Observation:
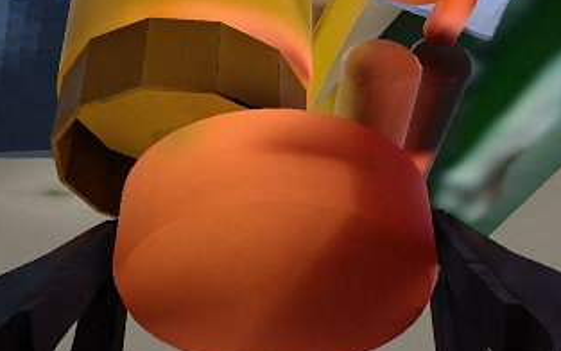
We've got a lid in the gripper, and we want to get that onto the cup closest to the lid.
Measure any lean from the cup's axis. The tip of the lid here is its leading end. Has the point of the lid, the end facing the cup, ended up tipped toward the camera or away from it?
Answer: Away from it

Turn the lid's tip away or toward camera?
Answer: toward

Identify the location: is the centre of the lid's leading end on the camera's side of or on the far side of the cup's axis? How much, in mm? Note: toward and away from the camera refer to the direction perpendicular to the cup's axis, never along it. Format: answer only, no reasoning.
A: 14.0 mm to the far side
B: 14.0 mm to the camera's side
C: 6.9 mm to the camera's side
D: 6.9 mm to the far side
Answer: C

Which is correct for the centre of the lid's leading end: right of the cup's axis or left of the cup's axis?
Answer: Right

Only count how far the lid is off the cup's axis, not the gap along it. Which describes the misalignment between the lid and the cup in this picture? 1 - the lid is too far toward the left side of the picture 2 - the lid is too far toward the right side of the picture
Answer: 2
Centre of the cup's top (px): (179, 169)
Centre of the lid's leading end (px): (274, 211)
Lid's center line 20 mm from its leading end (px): (274, 284)
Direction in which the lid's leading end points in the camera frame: [0.02, -0.78, 0.63]
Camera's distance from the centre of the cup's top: 21.0 cm
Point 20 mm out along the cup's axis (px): (173, 238)

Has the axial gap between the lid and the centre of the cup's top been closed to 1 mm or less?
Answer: No
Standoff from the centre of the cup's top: 15.2 mm
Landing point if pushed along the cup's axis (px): (275, 158)
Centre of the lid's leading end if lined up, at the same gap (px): (174, 221)
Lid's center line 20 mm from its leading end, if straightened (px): (273, 288)
